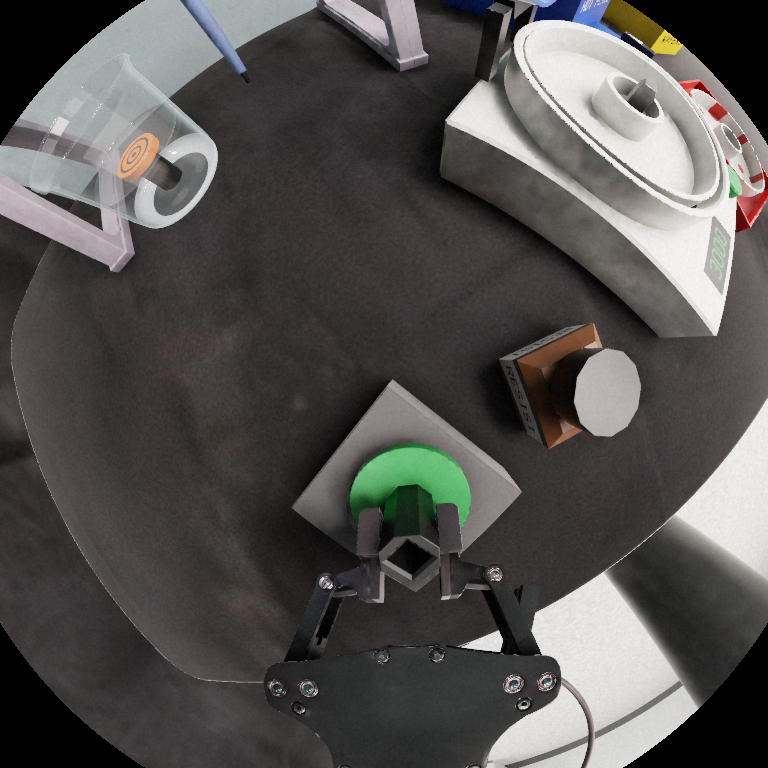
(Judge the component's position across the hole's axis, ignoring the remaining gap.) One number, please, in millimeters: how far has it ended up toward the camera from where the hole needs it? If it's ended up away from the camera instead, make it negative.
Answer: +9.3 mm

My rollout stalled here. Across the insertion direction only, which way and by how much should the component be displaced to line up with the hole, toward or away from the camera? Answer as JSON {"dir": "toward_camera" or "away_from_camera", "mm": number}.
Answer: {"dir": "away_from_camera", "mm": 9.3}

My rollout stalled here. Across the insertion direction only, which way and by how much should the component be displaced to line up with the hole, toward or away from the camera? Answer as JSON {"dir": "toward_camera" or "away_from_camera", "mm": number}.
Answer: {"dir": "away_from_camera", "mm": 9.3}

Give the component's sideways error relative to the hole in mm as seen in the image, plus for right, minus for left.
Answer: +2.9 mm
